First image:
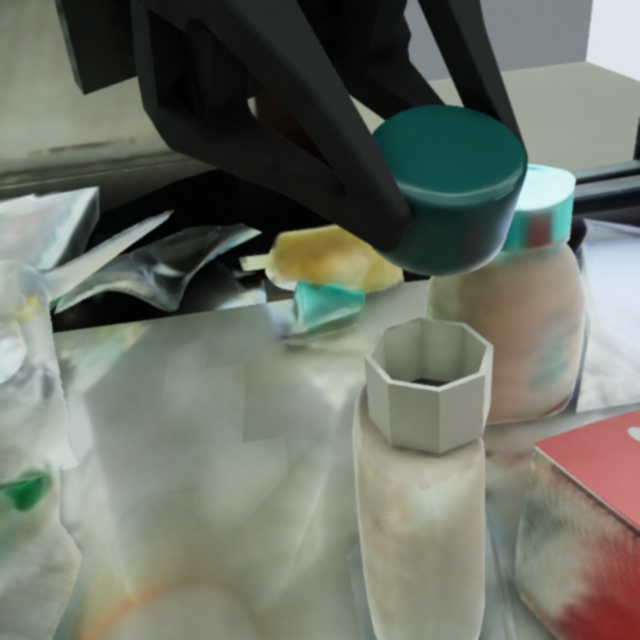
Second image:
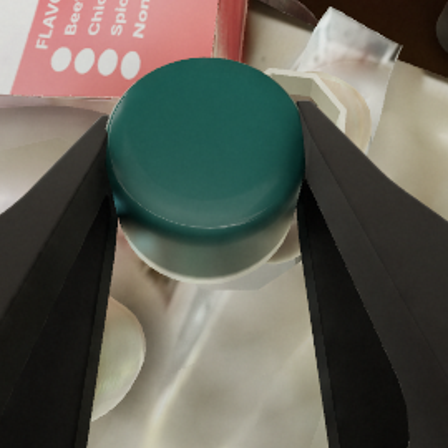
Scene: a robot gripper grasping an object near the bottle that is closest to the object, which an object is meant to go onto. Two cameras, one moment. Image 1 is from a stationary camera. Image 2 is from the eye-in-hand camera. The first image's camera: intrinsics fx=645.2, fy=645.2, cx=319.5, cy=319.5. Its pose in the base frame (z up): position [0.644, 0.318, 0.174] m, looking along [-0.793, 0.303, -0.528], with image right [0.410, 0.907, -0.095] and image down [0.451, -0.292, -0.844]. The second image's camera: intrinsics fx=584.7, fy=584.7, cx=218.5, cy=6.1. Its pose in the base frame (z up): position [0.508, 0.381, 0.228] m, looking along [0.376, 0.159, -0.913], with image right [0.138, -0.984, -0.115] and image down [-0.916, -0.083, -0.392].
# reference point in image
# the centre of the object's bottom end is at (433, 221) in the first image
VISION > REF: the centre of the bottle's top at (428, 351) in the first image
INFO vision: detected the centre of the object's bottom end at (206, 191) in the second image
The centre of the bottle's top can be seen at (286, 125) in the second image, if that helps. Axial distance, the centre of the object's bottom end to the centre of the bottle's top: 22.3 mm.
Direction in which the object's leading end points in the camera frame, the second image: [-0.02, 0.69, 0.72]
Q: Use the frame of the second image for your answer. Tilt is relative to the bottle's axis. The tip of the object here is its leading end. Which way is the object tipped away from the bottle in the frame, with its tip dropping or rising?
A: dropping
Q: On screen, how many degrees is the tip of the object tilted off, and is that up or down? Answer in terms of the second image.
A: 20.6°, down
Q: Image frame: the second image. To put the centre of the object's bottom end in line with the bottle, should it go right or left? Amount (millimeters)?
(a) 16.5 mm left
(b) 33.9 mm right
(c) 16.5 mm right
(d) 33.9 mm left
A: c
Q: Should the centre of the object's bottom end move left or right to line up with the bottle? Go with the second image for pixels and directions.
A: Right
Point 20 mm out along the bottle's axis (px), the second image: (285, 105)
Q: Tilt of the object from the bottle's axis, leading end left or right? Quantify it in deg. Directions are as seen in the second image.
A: Left, 7.2°
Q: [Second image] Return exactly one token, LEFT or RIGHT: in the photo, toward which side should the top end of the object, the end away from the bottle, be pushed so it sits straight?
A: LEFT
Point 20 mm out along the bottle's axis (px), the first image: (428, 276)
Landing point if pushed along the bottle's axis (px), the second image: (218, 200)
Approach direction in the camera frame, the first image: [0.09, 0.84, 0.53]
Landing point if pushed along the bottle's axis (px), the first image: (433, 299)
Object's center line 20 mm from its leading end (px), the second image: (206, 137)
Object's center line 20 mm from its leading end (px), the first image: (445, 157)
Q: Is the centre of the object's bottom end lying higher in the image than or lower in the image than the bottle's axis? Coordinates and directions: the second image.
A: Lower
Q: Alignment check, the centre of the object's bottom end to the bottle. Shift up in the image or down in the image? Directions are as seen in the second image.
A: Up
